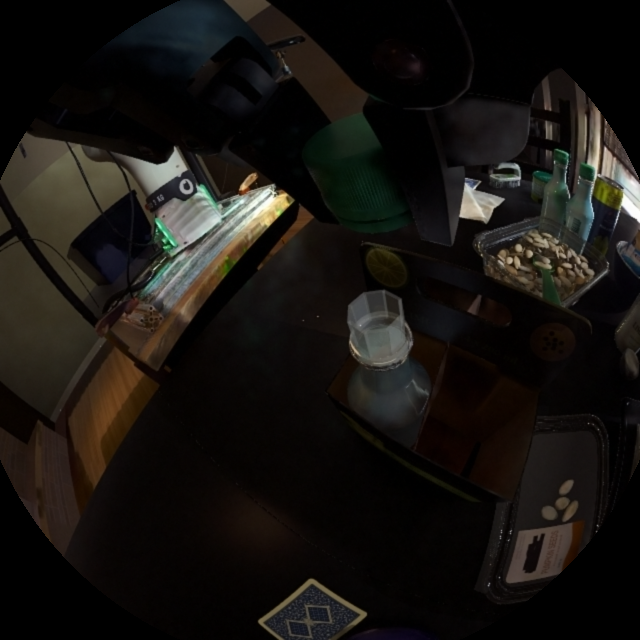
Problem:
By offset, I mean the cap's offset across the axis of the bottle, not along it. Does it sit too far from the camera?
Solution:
Yes.
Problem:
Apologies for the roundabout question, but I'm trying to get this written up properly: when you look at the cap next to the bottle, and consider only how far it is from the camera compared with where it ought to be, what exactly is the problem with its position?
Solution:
It's too far from the camera
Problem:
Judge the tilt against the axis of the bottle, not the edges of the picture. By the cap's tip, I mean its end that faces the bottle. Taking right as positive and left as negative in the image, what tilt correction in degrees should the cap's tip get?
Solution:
-6°
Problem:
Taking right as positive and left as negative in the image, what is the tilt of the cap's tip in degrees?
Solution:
6°
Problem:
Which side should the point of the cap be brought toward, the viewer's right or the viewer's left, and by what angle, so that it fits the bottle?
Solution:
The viewer's left, 6°
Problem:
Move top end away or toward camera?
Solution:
away
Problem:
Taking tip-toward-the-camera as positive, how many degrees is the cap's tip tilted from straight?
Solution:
-16 degrees
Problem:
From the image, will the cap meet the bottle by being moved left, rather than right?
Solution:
Yes
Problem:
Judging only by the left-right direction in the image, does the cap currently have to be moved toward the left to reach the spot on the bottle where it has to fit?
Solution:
Yes
